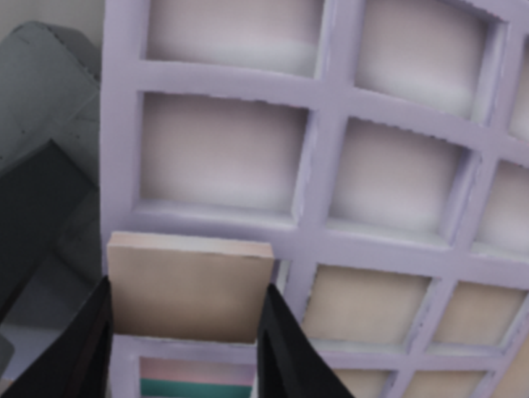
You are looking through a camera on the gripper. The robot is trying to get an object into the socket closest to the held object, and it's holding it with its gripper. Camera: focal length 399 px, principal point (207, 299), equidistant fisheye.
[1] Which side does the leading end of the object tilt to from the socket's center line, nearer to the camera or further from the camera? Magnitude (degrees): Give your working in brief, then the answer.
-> If it were straight, the object would be seen about 31° from end-on
It's seen about 35° from end-on
Its tail end leans 35 - 31 = 4° further from the camera, so its leading end points nearer to the camera
=> Nearer, 4°
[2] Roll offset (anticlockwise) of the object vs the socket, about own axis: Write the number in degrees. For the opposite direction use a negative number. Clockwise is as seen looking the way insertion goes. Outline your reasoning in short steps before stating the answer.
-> Across its leading end, its midline runs from (115, 277) to (261, 288)
Matched to the socket, that would run from (115, 277) to (261, 288)
So it's rolled about 0°
=> 0
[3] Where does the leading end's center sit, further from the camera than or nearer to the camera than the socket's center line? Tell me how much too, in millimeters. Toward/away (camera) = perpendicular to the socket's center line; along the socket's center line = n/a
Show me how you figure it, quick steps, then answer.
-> Leading end at (188, 282), socket at (207, 302)
Gap along the axis ≈ 3.9 mm
Pushed straight in, it lands at (188, 276)
Its miss has a component of 24.5 px nearer to the camera
Scale that way ≈ 2.3 px/mm
Offset = 24.5 / 2.3 = 10.7 mm
=> Nearer, 10.7 mm
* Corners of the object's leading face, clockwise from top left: (113, 230), (270, 242), (253, 327), (117, 317)
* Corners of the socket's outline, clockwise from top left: (132, 247), (291, 260), (270, 348), (133, 338)
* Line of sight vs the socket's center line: 34°
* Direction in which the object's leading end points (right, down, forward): [0.00, -0.61, 0.79]
